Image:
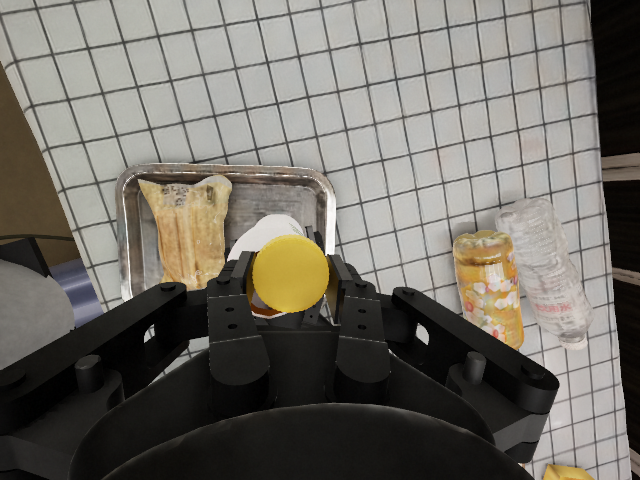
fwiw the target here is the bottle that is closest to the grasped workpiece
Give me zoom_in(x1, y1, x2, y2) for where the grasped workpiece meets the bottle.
zoom_in(190, 190, 370, 370)
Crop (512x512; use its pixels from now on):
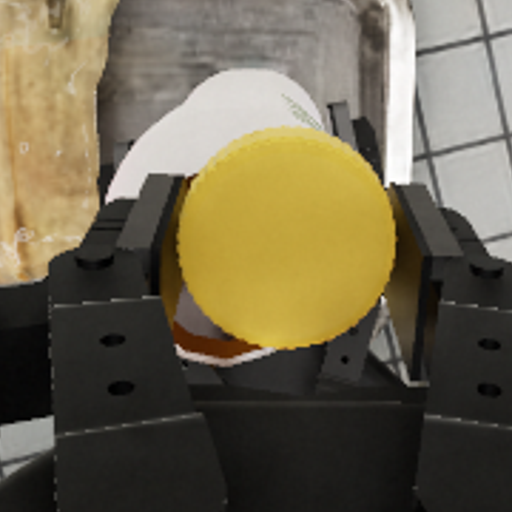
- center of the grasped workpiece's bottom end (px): (287,228)
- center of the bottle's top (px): (223,283)
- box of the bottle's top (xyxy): [135, 199, 310, 365]
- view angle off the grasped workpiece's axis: 13.8°
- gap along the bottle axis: 4.6 mm
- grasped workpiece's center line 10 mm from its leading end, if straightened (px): (287,241)
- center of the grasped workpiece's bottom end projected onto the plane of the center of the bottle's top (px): (286,222)
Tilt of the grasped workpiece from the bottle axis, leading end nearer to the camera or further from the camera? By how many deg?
further, 0.2°
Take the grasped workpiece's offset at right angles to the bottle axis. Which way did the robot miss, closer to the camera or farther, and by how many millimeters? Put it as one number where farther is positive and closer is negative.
-13.1 mm
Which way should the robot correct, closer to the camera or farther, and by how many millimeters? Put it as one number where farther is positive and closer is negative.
+13.1 mm
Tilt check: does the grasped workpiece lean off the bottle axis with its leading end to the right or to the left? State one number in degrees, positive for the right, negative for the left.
-0.3
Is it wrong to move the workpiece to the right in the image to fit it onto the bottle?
Yes
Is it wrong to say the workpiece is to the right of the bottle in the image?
No
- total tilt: 0.3°
